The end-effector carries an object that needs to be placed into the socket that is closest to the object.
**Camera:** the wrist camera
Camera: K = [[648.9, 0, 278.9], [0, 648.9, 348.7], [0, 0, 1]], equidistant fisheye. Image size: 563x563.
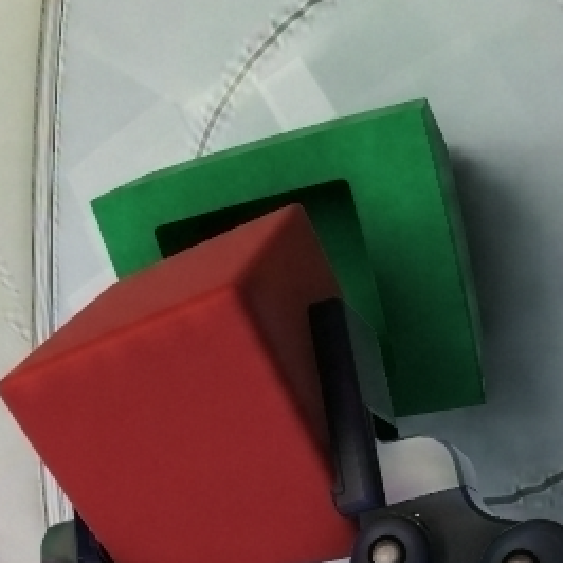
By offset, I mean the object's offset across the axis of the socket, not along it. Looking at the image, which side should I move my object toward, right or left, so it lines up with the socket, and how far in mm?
Right, 1.1 mm
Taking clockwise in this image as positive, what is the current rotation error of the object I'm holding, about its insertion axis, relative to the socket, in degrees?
-9°
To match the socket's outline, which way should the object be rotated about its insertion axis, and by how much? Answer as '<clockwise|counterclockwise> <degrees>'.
clockwise 9
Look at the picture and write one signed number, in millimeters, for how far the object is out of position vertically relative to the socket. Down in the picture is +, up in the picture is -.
+2.2 mm
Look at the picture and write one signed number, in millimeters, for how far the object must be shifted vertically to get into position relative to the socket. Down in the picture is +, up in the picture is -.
-2.2 mm
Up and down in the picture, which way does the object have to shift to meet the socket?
Up
